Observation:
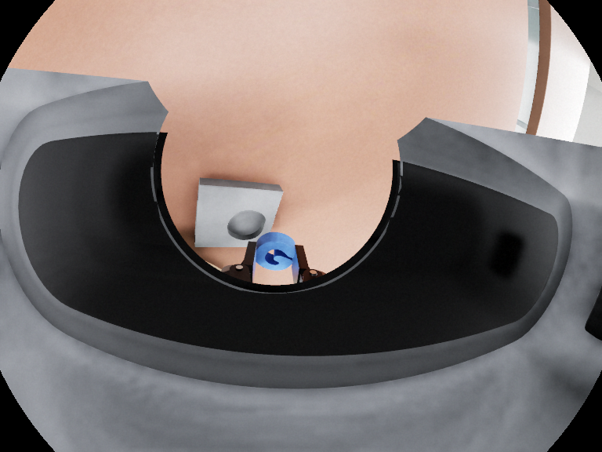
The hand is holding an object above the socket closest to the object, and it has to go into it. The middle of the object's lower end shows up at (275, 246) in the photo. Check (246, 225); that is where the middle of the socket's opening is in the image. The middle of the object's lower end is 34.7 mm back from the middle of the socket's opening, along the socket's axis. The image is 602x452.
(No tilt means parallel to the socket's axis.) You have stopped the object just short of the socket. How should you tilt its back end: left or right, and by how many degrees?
Right, 17°
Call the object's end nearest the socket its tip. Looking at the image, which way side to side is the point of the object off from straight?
Right
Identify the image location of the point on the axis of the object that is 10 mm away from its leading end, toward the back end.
(275, 254)
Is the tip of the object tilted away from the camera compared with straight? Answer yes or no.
yes
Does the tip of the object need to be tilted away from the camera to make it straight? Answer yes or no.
no
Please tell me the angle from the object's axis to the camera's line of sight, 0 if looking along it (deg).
42°
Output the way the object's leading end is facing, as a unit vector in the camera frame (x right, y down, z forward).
[-0.07, -0.60, 0.79]
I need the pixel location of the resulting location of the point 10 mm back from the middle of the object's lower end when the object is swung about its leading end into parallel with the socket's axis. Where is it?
(278, 255)
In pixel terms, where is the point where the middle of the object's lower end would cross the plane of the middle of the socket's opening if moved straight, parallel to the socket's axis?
(264, 220)
